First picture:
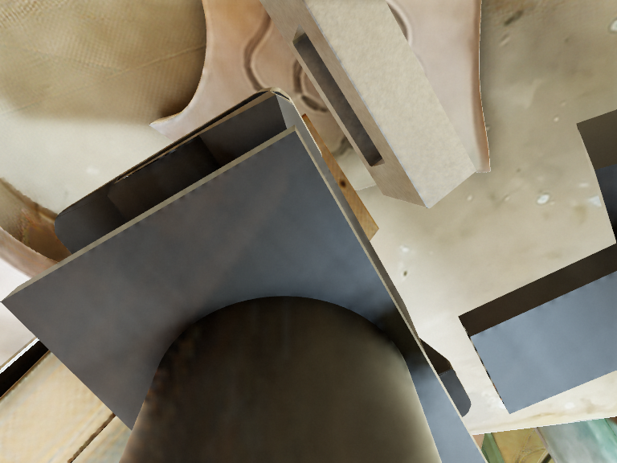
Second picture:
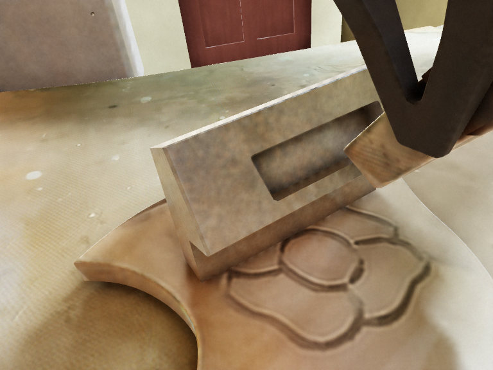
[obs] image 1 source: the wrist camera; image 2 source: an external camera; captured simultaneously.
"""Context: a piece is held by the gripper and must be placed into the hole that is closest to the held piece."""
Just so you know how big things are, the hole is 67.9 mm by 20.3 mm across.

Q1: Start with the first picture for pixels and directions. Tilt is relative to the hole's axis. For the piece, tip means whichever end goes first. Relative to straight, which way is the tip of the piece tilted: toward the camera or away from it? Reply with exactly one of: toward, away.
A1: away
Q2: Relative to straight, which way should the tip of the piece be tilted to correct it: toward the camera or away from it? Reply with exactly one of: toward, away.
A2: toward
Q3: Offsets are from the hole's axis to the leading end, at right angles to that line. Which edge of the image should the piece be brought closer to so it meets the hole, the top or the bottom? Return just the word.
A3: top
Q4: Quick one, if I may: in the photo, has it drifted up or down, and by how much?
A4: Down, 25.3 mm
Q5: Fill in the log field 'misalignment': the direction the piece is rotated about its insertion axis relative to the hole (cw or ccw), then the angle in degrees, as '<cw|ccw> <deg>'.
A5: cw 2.1
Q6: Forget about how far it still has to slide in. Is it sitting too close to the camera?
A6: No
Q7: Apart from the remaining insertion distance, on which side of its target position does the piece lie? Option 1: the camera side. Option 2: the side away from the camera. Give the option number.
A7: 2
